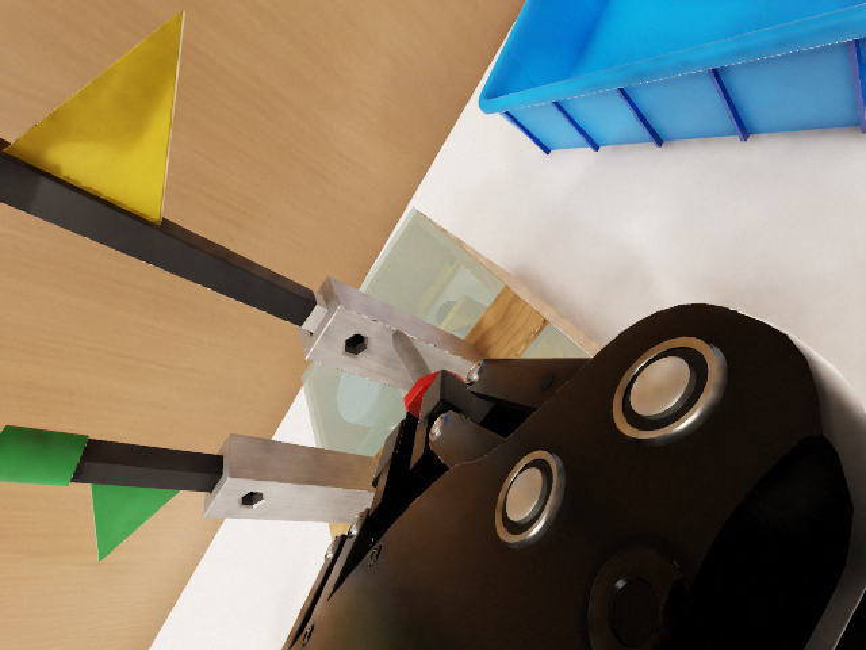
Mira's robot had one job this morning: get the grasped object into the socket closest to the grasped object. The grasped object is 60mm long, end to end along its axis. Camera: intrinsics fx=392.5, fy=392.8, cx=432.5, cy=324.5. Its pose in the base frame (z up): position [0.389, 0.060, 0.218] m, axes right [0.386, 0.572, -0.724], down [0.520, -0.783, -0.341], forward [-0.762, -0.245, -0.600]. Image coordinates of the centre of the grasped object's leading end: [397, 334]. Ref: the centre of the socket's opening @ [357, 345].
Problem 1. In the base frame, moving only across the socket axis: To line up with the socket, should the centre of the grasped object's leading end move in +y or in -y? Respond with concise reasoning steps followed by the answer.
Move right ≈ -12.4 mm, along [0.00, 0.82, -0.57]
Move away from the camera ≈ -1.6 mm, along [0.00, -0.57, -0.82]
y: -12.4 × 0.82 + -1.6 × -0.57 = -9.3 mm
So: -y

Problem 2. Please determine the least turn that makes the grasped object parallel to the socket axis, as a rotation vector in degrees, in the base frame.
[0, -3, 1]

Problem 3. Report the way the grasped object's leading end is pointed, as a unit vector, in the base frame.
[-1.00, 0.02, 0.06]

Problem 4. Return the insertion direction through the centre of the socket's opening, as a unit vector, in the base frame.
[-1.00, 0.00, 0.00]

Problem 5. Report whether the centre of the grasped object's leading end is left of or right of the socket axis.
Right

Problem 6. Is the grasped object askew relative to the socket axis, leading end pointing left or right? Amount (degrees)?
Left, 1°

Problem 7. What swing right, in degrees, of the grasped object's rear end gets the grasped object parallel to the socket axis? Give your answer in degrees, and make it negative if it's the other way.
-1

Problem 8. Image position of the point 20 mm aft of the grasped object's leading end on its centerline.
[422, 376]

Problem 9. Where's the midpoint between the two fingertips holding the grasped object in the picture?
[444, 408]

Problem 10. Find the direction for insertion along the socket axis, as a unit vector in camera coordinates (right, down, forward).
[-0.39, -0.52, 0.76]

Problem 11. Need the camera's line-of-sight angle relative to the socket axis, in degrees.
38°

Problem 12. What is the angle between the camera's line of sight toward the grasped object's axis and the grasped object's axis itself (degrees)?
42°

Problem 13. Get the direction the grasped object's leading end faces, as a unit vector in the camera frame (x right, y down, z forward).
[-0.41, -0.56, 0.72]

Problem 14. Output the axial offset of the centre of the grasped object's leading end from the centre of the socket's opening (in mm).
1.9 mm

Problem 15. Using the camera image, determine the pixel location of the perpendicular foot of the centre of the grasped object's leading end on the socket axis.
[358, 349]

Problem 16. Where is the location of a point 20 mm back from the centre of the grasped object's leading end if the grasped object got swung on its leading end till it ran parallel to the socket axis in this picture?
[420, 374]

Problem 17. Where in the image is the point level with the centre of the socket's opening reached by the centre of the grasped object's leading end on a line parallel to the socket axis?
[395, 331]
